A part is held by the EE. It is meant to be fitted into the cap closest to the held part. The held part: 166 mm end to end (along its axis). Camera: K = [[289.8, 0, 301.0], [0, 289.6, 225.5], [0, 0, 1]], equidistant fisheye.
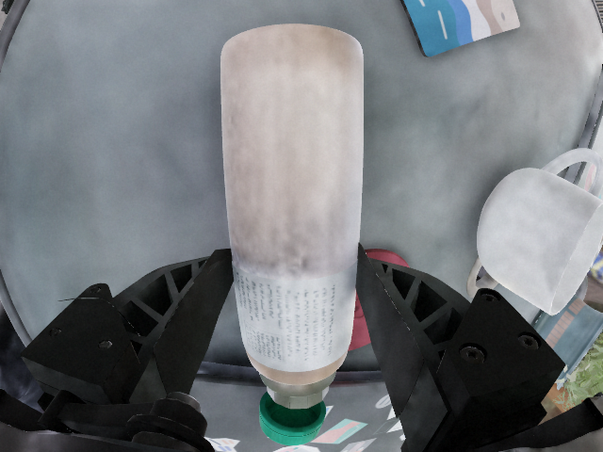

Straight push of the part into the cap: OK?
No. Tilt the part's rear end 7.9° right and 4.7° away from the camera, pivoting on its leading end. Then push it straight in.

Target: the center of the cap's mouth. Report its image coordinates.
[293, 406]

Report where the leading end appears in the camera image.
[297, 385]

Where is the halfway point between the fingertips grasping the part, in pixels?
[294, 248]

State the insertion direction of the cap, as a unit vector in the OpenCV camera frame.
[-0.13, 0.96, 0.24]

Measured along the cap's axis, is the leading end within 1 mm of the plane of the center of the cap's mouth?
No

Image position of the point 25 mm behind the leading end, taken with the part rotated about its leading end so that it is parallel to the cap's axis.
[304, 353]

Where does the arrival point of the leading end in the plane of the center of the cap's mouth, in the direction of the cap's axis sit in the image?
[293, 406]

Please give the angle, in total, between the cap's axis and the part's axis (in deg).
9.2
